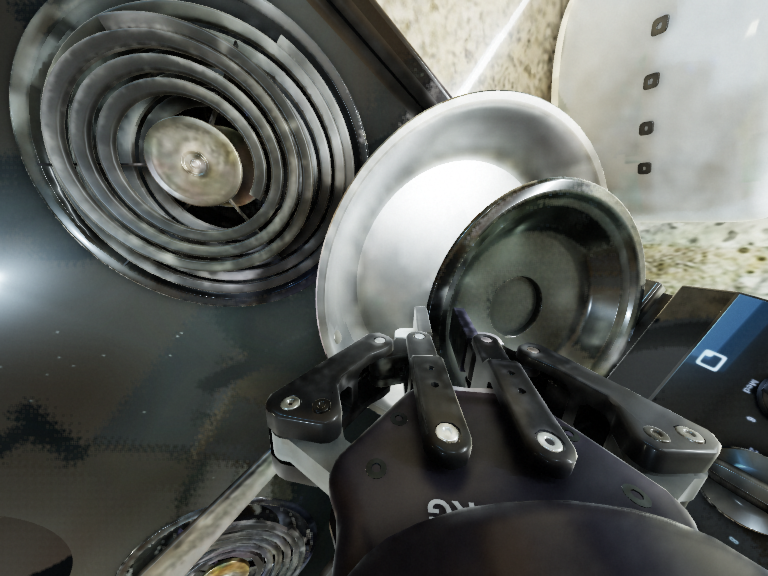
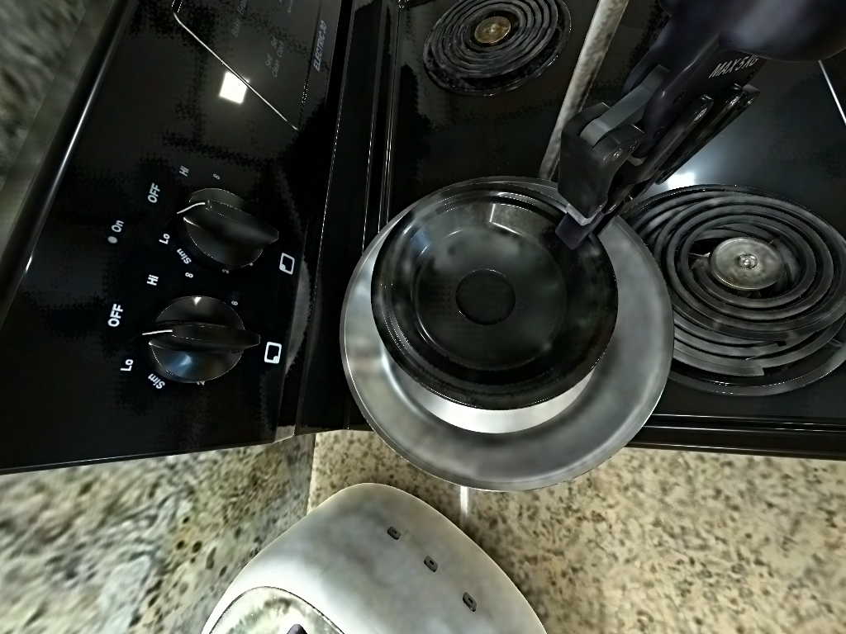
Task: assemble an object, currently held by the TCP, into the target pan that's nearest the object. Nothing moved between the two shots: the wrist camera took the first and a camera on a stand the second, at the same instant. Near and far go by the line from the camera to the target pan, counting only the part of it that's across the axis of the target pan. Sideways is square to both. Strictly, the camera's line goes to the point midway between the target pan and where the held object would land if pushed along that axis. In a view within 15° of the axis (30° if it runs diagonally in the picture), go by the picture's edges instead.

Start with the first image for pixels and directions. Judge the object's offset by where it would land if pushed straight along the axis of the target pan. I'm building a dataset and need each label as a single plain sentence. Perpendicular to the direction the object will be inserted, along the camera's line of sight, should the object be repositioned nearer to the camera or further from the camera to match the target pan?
It should be repositioned further from the camera.

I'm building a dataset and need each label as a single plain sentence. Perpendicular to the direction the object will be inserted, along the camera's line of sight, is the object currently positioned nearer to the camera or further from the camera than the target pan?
It is positioned nearer to the camera.

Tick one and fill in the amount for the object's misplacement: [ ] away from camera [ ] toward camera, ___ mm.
Toward camera, 2 mm

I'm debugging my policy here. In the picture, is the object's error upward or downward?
Downward

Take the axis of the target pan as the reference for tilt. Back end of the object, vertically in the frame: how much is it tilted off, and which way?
2.2°, up

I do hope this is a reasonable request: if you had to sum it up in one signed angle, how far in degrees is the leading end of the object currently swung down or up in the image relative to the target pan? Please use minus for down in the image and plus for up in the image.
-2.2°

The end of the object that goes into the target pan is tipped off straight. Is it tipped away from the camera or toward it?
away

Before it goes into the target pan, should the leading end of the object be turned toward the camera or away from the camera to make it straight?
toward

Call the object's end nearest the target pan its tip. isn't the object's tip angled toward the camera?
no
